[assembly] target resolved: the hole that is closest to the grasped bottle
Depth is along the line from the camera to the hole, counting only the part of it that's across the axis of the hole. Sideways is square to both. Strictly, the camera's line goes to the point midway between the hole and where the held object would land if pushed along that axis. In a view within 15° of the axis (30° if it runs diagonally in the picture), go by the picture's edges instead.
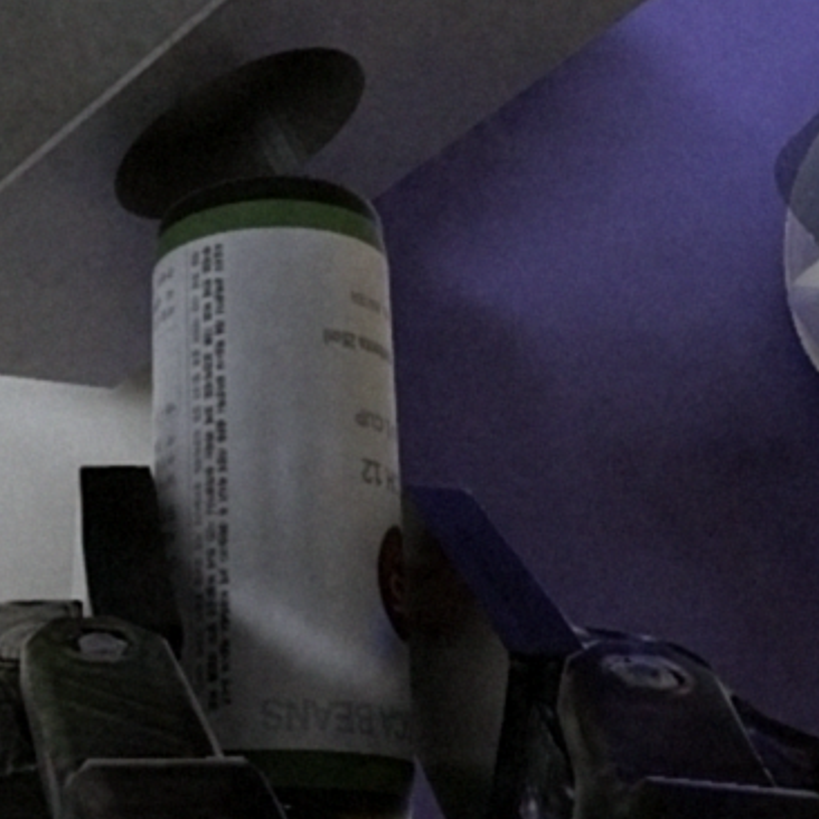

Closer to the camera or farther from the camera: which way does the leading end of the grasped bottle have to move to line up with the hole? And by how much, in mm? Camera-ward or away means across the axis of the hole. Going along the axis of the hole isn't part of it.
closer, 5.6 mm
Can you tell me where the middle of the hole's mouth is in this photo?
[239, 138]
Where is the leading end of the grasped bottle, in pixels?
[267, 214]
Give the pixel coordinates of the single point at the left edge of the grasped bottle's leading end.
[163, 228]
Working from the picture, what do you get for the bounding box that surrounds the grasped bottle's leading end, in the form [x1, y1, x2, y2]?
[159, 166, 377, 257]
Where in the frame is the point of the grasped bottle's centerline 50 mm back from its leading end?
[280, 691]
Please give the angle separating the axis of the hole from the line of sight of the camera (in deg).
64°
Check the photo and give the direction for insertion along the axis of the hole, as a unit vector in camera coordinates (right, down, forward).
[-0.37, -0.84, 0.39]
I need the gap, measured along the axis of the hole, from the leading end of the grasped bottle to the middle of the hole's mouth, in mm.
6.7 mm
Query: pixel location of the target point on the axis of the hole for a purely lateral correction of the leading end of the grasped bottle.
[267, 190]
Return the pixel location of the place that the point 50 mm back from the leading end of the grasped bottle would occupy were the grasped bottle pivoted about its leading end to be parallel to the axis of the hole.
[499, 645]
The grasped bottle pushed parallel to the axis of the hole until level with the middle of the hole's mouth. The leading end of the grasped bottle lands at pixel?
[240, 164]
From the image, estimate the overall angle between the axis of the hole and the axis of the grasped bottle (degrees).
24°
